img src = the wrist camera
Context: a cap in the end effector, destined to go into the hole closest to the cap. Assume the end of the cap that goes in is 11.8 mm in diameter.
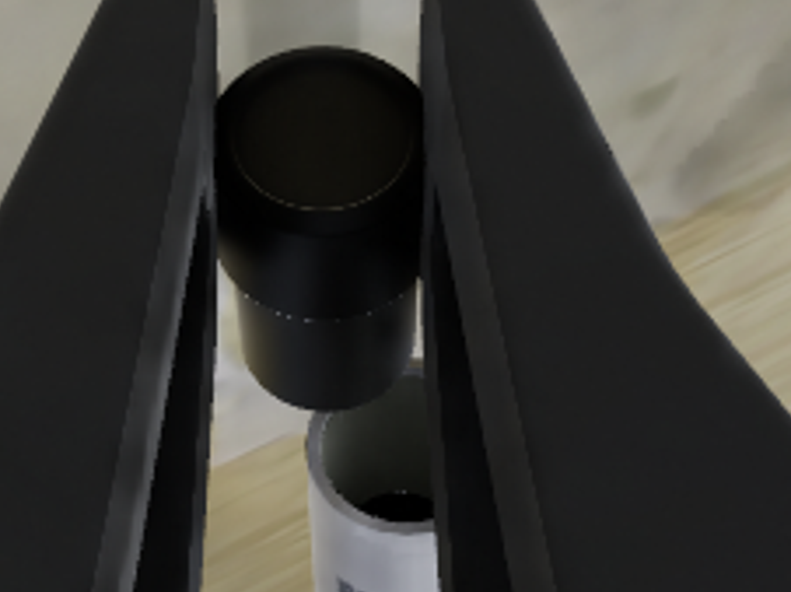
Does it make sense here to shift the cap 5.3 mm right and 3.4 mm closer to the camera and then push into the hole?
Yes. It's already straight, so go ahead.
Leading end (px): x=328, y=338
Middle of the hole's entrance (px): x=406, y=443
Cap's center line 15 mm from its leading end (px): x=324, y=217
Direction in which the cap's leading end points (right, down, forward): [-0.02, 0.53, 0.84]
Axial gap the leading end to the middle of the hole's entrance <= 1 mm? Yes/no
No
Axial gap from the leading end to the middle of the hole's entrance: 8.5 mm
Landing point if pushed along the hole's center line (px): x=330, y=400
